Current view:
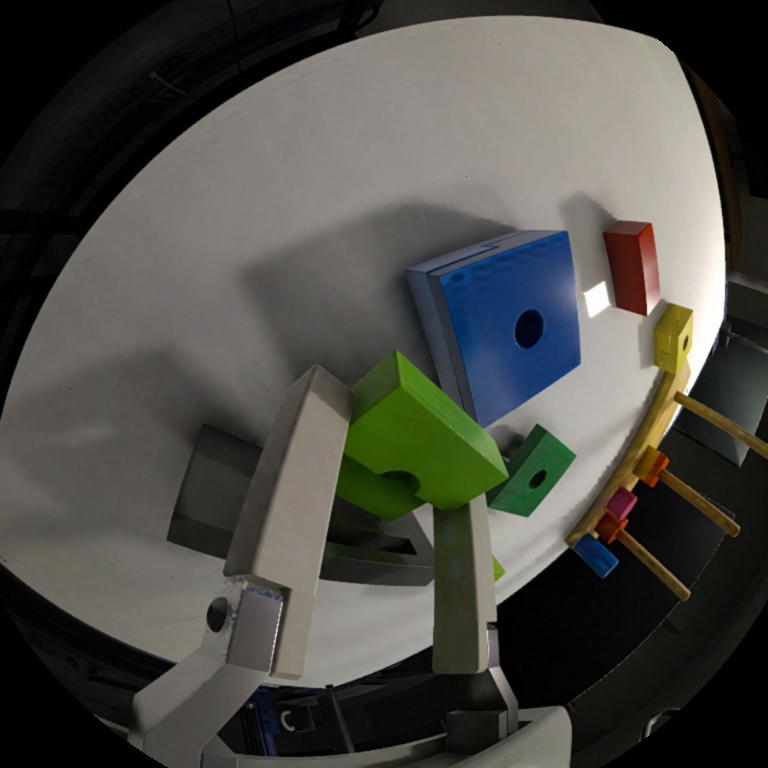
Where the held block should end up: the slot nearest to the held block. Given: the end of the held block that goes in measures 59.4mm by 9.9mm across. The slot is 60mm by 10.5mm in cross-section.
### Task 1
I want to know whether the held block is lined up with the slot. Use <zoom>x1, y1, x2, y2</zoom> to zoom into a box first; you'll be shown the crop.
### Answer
<zoom>160, 320, 530, 690</zoom>
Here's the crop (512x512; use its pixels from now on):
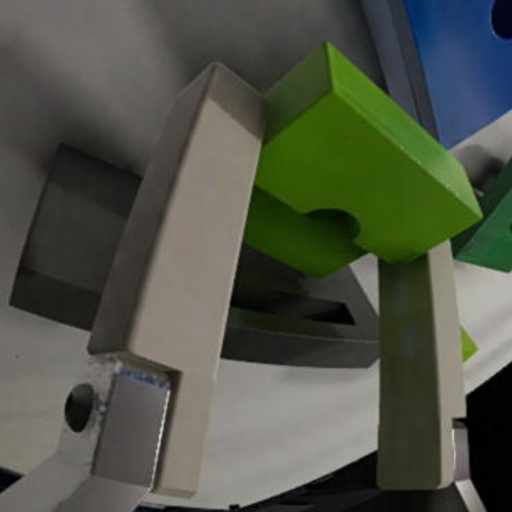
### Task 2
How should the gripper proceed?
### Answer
Swing the held block's tail end 17 deg to the left and 11 deg further from the camera, pivoting on its leading end. Roll it 6 deg anticlockwise, as seen from its tail end. Shift the held block 18.4 mm to the right and 10.3 mm nearer to the camera. Then slide it straight in.
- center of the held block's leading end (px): (251, 234)
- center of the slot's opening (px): (276, 302)
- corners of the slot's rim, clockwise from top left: (180, 266), (345, 302), (356, 325), (184, 295)
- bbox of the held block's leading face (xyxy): [167, 175, 319, 280]
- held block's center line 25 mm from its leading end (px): (309, 195)
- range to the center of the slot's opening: 12.8 cm
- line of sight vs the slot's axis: 54 deg
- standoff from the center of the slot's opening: 8.3 mm
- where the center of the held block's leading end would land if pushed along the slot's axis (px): (239, 252)
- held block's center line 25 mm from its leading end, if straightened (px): (294, 172)
